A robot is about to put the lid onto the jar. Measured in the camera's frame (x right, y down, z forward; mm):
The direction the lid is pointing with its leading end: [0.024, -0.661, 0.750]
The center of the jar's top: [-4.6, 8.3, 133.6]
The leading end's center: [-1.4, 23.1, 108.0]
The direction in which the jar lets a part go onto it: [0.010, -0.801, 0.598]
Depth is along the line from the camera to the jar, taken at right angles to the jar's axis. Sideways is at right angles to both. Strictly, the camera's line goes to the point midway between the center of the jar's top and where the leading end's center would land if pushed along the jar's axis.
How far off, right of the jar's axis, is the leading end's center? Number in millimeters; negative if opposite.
3

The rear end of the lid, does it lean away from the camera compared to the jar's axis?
no

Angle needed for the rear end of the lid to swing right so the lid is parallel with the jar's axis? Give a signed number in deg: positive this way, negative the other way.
1

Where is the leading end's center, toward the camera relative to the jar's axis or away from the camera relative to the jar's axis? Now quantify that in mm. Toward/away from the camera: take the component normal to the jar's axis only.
toward, 12 mm
